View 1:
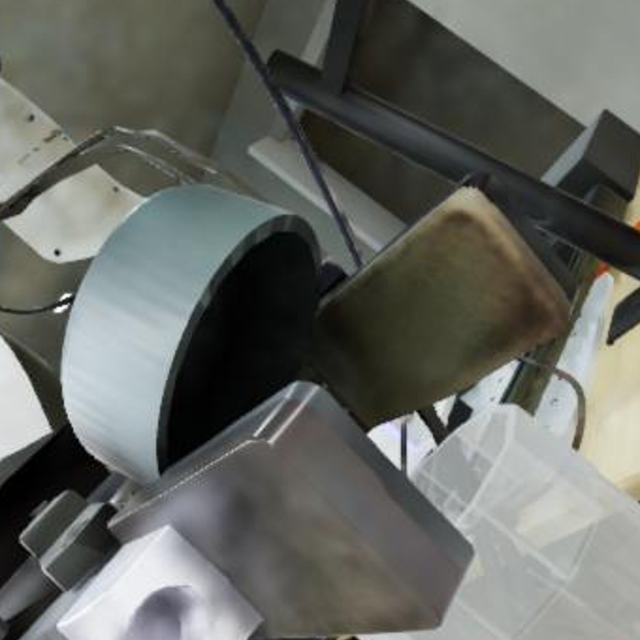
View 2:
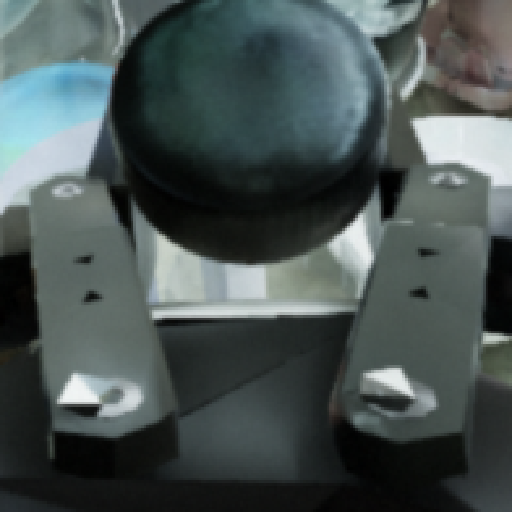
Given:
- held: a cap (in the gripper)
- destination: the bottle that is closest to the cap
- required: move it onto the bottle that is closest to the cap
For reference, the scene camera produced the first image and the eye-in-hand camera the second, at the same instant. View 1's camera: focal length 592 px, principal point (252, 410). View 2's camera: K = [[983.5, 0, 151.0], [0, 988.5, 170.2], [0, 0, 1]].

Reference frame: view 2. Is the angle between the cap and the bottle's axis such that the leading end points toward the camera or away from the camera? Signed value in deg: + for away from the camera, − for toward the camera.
22
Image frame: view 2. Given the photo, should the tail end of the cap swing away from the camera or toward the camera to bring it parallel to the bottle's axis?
Away
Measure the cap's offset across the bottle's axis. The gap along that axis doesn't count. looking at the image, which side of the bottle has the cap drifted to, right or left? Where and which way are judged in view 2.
left
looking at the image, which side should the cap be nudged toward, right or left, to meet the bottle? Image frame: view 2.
right
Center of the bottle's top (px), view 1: (417, 507)
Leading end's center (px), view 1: (252, 369)
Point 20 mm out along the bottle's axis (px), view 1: (297, 411)
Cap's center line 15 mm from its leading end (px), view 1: (163, 331)
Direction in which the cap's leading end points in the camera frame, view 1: [0.85, 0.39, -0.36]
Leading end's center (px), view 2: (250, 145)
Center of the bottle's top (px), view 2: (265, 279)
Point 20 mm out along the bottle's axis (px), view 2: (258, 188)
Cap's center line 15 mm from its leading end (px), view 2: (246, 89)
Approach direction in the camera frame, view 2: [0.13, 0.80, 0.59]
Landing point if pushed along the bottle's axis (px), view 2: (261, 278)
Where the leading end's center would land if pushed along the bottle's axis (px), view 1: (420, 503)
